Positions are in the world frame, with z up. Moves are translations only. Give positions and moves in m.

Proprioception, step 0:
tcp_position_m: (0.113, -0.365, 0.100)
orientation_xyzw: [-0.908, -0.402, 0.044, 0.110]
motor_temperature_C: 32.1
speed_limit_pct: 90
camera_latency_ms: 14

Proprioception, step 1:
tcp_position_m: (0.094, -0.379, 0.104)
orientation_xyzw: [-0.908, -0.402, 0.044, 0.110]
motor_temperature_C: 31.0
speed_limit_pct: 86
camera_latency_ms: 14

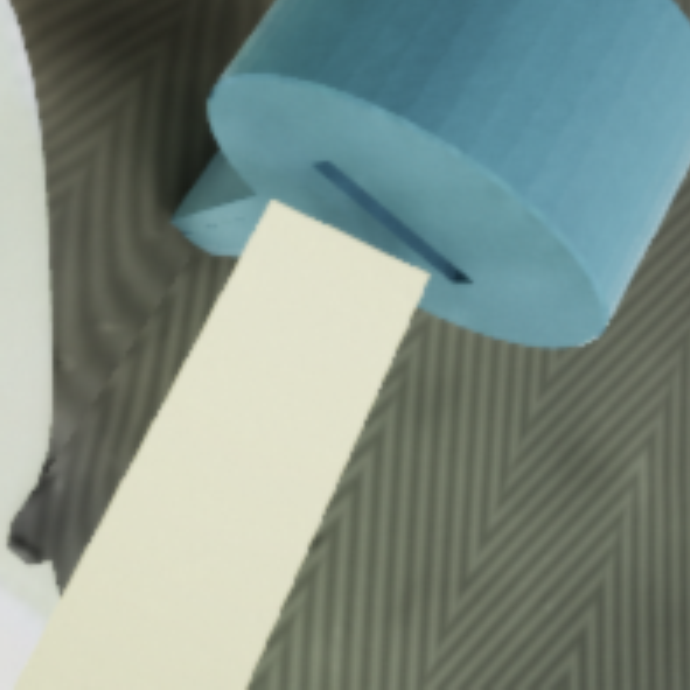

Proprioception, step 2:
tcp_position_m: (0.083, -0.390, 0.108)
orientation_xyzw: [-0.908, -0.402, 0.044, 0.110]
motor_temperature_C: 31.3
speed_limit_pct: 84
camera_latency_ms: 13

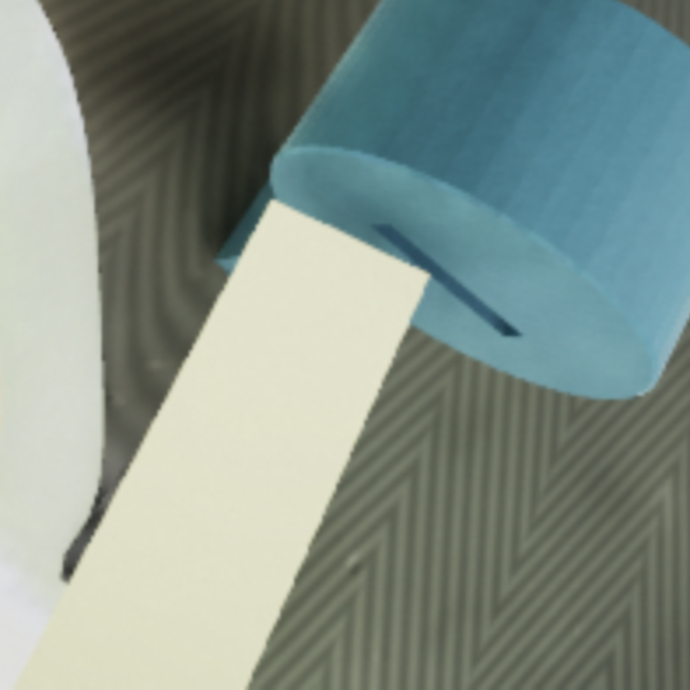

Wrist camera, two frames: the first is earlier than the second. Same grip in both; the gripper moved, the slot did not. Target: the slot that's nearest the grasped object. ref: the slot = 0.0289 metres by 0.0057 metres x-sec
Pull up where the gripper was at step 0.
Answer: (0.113, -0.365, 0.100)

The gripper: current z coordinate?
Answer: 0.108

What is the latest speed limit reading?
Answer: 84%
